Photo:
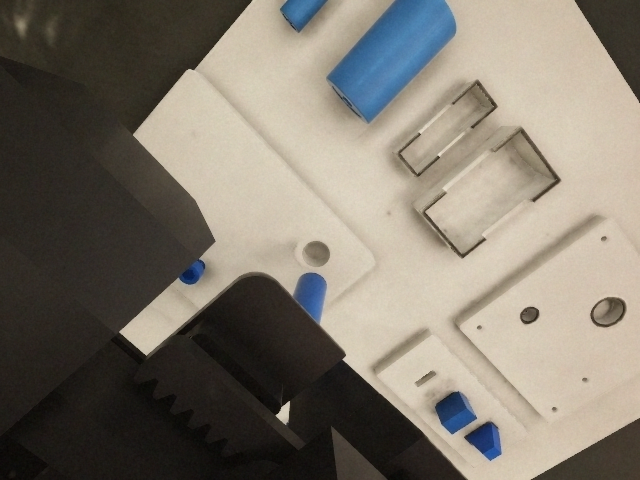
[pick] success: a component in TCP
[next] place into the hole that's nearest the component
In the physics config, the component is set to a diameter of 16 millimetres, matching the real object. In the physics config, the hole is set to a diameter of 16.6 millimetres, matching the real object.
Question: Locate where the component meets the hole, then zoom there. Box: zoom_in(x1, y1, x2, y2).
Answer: zoom_in(250, 210, 370, 330)
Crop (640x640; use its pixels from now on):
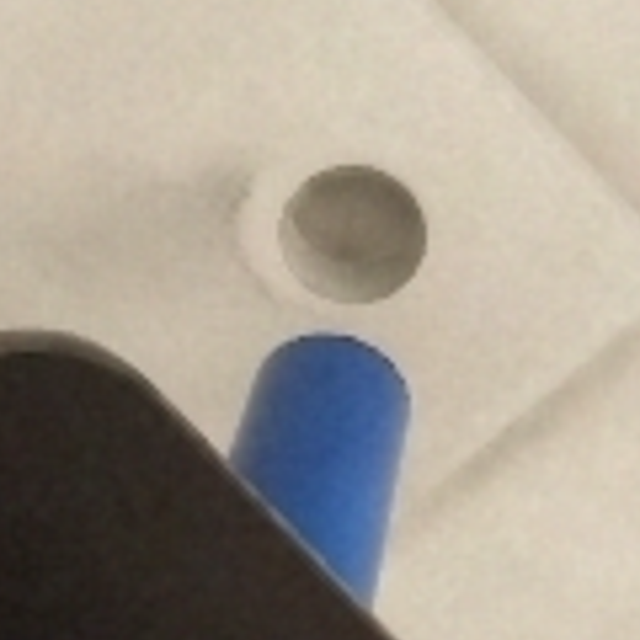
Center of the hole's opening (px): (352, 236)
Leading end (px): (331, 401)
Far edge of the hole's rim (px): (344, 304)
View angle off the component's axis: 32°
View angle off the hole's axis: 20°
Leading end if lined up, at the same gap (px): (340, 343)
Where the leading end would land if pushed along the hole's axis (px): (344, 287)

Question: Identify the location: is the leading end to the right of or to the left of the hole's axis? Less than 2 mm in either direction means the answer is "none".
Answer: none

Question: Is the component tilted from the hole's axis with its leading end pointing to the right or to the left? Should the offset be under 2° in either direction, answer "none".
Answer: Right

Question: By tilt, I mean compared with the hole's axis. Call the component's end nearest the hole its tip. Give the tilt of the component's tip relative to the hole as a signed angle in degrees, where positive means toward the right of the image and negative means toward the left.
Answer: +5°

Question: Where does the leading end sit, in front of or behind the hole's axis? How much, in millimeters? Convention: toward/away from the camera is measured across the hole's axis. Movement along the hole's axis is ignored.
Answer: Behind, 6 mm

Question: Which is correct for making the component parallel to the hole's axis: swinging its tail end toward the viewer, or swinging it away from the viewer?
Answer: Toward

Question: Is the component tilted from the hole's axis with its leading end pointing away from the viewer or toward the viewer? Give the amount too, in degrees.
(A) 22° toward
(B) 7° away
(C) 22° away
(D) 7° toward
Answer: D
